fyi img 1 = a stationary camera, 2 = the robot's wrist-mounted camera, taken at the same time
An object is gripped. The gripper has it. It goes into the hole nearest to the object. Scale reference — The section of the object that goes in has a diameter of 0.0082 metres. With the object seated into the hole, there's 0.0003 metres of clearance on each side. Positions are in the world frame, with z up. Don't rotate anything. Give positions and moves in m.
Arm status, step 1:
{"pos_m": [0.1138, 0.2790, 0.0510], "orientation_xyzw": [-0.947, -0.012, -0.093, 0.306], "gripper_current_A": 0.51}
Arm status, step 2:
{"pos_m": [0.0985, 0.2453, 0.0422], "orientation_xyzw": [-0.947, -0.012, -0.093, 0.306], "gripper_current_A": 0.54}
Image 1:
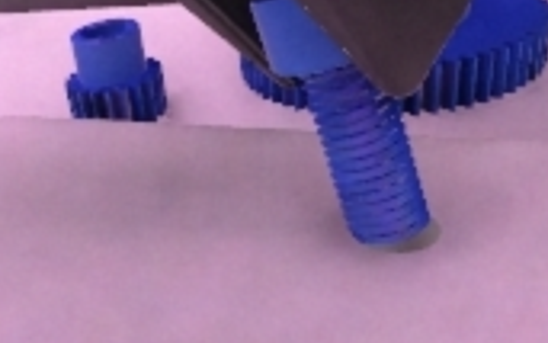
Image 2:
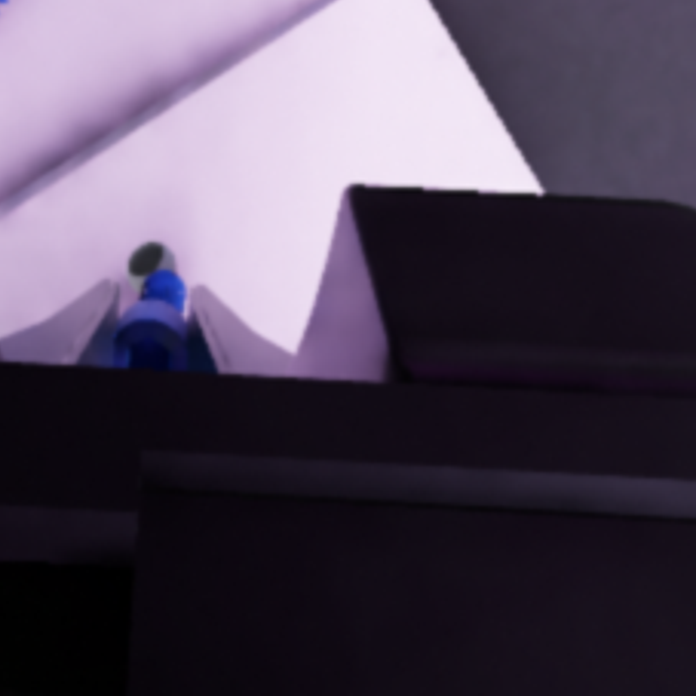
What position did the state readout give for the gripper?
[0.0985, 0.2453, 0.0422]
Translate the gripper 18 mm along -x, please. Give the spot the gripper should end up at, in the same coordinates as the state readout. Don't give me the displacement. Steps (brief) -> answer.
Now at [0.0985, 0.2453, 0.0422]
Move by [-0.0180, 0.0000, 0.0000]
x: 0.0985 - 0.0180 = 0.0805
y: 0.2453 + 0.0000 = 0.2453
z: 0.0422 + 0.0000 = 0.0422
So: [0.0805, 0.2453, 0.0422]
